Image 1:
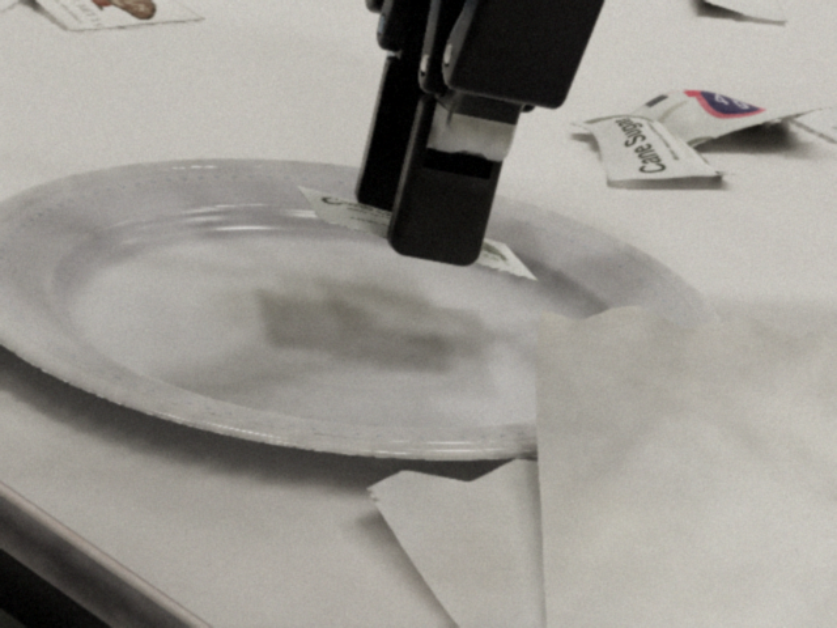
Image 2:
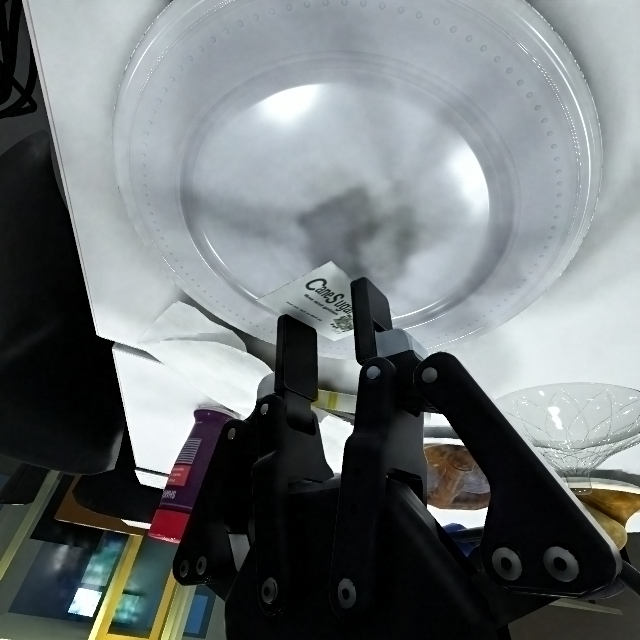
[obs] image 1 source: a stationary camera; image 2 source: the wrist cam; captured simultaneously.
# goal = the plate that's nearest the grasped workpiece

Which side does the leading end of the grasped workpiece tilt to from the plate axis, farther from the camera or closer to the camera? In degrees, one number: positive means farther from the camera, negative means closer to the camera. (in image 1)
-10
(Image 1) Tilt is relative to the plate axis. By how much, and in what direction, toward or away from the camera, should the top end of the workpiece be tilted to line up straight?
10° toward the camera
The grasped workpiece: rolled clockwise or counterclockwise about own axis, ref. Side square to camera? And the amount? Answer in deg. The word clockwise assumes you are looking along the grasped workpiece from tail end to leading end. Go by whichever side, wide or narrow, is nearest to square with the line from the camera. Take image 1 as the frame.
counterclockwise, 16°
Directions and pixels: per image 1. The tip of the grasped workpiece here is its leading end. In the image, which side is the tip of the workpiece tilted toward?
Left
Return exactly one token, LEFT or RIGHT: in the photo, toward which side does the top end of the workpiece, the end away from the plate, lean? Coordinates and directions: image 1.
RIGHT
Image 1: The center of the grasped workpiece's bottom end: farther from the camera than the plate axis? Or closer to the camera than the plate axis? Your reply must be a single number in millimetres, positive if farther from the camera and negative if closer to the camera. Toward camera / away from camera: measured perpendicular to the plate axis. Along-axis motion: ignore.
-6.1
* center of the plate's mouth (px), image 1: (343, 289)
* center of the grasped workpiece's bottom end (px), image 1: (414, 234)
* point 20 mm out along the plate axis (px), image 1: (353, 212)
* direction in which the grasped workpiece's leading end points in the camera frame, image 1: [-0.31, 0.93, 0.19]
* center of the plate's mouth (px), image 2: (336, 251)
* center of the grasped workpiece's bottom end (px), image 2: (331, 307)
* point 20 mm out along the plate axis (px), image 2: (330, 285)
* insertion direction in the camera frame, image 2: [0.15, -0.80, 0.58]
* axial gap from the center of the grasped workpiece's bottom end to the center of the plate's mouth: 18.7 mm
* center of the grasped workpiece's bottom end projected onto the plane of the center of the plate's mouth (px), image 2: (336, 277)
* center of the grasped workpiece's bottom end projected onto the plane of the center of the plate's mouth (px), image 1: (405, 306)
